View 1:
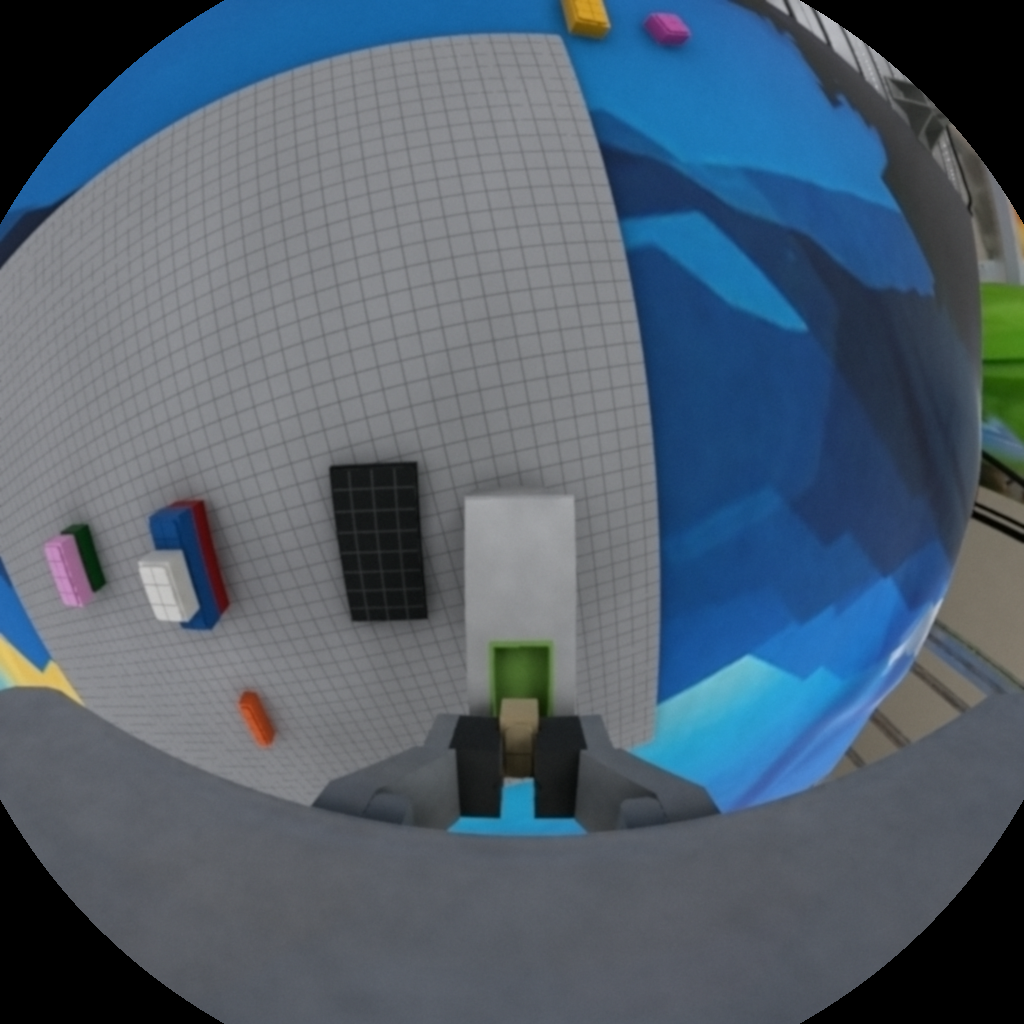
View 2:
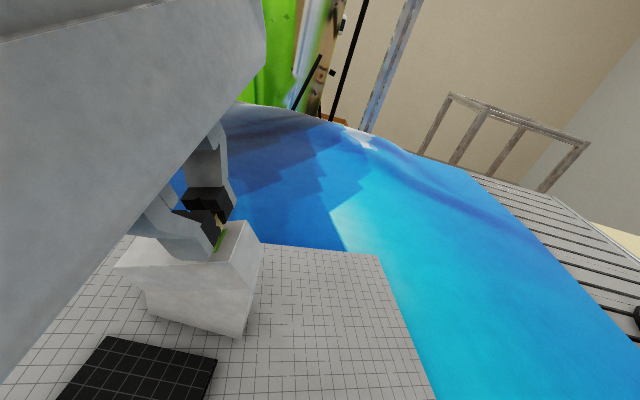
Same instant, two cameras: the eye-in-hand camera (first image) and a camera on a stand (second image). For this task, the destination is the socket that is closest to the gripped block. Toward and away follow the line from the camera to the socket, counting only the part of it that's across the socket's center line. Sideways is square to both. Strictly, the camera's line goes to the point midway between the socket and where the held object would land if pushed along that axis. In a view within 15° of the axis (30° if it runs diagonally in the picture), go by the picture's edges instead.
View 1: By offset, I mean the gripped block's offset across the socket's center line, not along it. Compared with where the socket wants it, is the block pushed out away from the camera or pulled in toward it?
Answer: Pushed out

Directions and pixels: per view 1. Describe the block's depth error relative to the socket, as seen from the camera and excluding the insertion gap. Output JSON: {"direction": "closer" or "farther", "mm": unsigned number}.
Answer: {"direction": "farther", "mm": 8}

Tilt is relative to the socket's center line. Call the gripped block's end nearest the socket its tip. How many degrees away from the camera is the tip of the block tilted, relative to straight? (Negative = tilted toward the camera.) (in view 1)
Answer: -5°

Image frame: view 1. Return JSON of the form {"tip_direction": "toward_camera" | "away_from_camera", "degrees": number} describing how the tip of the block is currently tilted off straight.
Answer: {"tip_direction": "toward_camera", "degrees": 5}

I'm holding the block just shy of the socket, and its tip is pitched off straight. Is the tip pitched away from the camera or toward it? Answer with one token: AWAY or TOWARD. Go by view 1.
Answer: TOWARD
